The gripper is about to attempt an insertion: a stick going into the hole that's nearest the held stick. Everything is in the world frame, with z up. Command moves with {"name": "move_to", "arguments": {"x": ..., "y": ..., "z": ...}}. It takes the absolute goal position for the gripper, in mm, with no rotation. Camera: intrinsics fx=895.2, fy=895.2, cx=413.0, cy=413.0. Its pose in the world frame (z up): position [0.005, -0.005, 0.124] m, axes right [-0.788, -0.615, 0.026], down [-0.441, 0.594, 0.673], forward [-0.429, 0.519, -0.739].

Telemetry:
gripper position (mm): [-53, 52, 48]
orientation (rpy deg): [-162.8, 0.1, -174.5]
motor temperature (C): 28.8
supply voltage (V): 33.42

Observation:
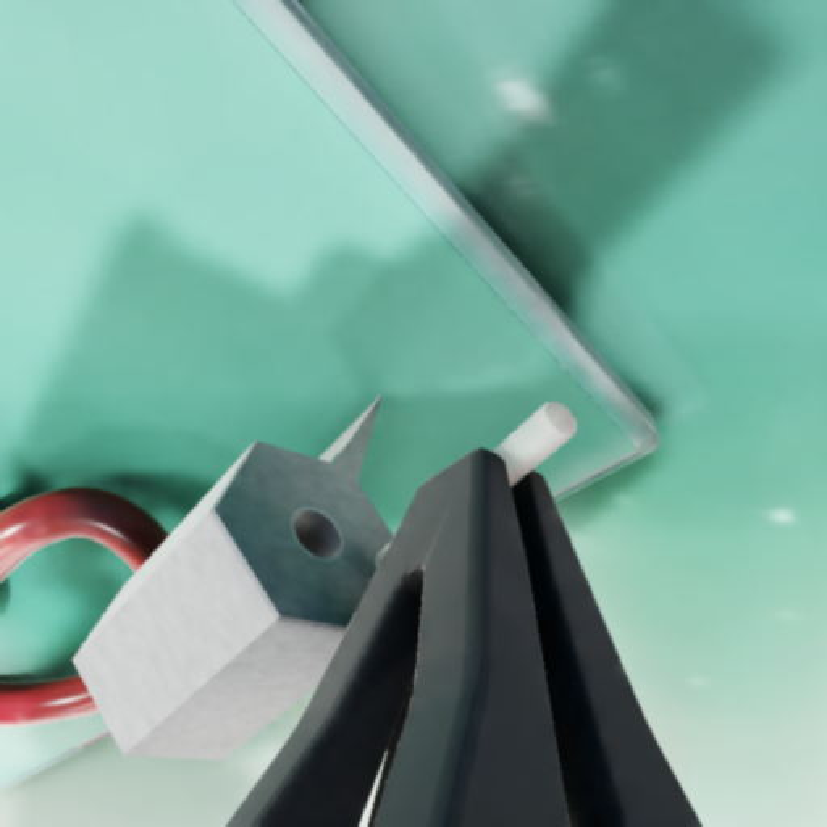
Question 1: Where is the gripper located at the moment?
[-53, 52, 48]

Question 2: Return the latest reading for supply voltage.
33.42 V

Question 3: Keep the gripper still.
{"name": "move_to", "arguments": {"x": -53, "y": 52, "z": 48}}
